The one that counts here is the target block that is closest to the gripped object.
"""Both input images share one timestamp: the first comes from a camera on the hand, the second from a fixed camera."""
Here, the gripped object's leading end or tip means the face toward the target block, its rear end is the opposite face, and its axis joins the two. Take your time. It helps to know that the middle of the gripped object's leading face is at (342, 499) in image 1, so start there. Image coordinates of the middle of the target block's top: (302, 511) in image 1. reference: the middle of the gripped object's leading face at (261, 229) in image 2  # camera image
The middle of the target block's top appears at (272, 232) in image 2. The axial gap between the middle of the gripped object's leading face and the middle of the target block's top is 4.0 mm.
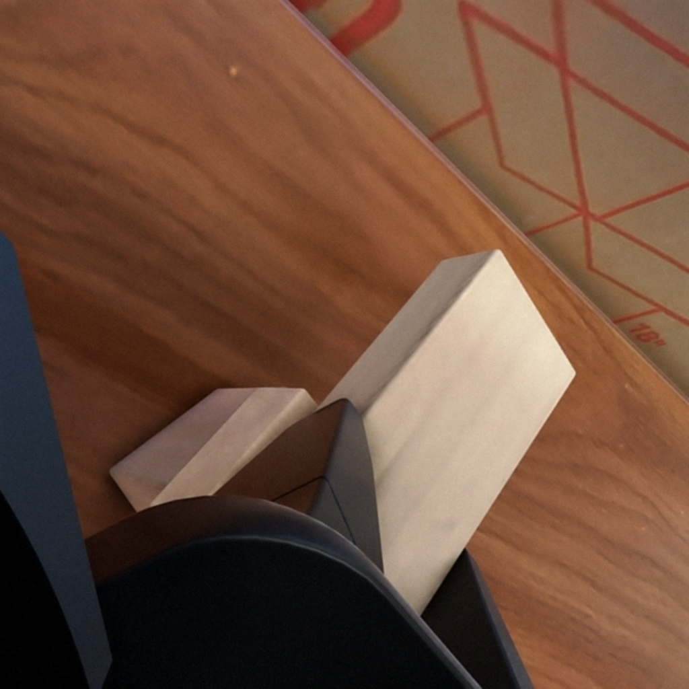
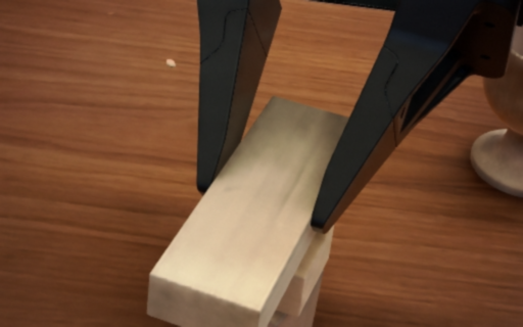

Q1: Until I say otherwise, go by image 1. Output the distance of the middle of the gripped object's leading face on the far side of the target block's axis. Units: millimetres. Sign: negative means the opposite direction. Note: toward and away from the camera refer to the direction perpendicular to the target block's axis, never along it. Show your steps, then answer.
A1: Image 1: leading end at (342, 499), target block at (302, 511)
Image 2: leading end at (261, 229), target block at (272, 232)
Let g be the gap along the axis, d the offset away from image 1's camera, and s the offset downward in image 1
s ≈ -3.3 mm
In image 1 it looks 5.8 mm out along the axis: 0.56 g + 0.83 d + 0.02 s = 5.8
In image 2 it looks 0.3 mm out along the axis: 0.77 g - 0.17 d + 0.62 s = 0.3
Solving: g = 4.0 mm, d = 4.4 mm
=> 4.4

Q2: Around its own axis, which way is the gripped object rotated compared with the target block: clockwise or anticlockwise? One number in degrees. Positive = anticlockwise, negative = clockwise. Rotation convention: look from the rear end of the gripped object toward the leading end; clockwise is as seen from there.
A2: 1

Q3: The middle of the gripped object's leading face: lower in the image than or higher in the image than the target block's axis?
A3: higher

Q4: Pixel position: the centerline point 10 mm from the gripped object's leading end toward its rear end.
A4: (381, 507)

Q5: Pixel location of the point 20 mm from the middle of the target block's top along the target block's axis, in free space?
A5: (379, 531)

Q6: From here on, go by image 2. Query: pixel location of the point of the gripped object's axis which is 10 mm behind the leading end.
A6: (265, 201)

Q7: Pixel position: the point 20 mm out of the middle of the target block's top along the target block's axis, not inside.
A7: (281, 176)

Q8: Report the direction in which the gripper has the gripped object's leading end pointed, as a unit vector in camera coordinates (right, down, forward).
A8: [-0.11, 0.79, 0.60]

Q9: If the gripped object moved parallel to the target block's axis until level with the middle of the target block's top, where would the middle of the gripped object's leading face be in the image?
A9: (259, 240)

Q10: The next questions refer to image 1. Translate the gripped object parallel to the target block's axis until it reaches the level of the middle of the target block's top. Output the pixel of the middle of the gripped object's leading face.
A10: (328, 496)

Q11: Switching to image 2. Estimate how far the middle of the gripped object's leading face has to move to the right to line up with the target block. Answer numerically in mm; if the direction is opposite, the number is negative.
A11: 3.4
